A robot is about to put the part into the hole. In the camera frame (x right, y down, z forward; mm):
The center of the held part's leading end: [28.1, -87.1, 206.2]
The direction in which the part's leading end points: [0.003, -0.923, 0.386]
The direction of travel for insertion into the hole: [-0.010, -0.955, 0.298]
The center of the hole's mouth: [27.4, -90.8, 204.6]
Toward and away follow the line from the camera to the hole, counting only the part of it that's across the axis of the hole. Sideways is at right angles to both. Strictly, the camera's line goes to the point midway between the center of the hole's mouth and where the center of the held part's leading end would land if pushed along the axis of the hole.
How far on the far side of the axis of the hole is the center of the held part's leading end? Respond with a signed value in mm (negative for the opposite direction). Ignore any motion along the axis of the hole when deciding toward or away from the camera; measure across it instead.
2.6

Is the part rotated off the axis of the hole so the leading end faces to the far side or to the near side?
Far side

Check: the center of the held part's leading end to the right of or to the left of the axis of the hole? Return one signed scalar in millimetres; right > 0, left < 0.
0.2
